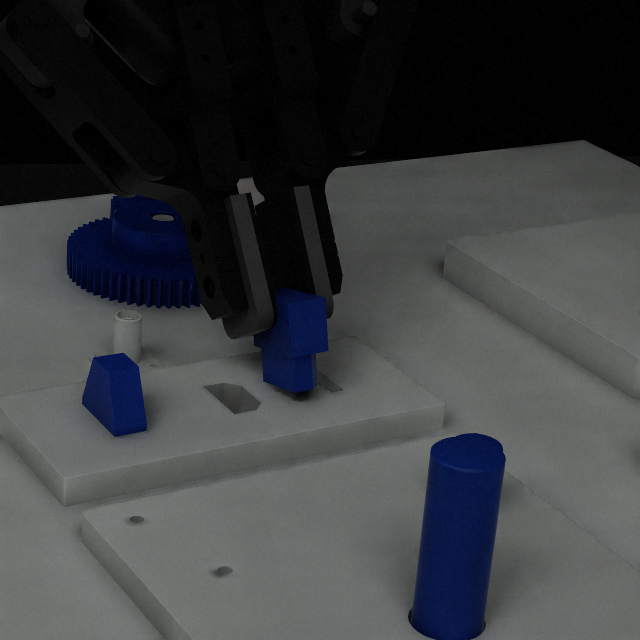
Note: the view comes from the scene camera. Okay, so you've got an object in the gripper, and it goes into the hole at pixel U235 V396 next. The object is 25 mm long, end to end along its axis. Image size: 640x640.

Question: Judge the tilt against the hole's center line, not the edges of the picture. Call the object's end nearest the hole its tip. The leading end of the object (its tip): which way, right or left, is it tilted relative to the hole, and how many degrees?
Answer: Right, 7.5°
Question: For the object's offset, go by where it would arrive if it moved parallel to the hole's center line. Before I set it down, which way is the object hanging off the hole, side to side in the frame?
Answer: Right
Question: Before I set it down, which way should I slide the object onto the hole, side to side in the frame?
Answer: Left
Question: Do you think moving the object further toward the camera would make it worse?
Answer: No
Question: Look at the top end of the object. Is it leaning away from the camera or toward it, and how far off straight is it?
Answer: Away from the camera, 11.5 degrees
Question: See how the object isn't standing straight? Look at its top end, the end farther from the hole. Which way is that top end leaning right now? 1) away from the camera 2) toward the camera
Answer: 1
